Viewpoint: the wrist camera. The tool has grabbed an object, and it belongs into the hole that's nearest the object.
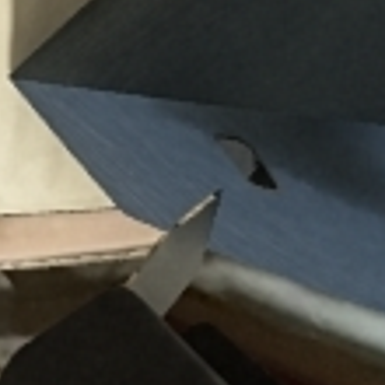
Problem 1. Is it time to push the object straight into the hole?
No. Swing the object's tail end 6.1° to the left, pivoting on its leading end. Turn it 2.4° anticlockwise, as seen from its tail end. Shift the object 5.8 mm away from the viewer. Then slide it straight in.
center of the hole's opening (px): x=248, y=164
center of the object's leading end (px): x=221, y=190
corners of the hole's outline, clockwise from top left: x=215, y=137, x=245, y=142, x=281, y=191, x=250, y=184
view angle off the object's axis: 70.9°
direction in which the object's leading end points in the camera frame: [0.57, -0.68, 0.45]
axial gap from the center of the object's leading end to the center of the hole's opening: 6.4 mm
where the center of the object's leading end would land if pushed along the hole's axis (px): x=258, y=148
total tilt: 6.4°
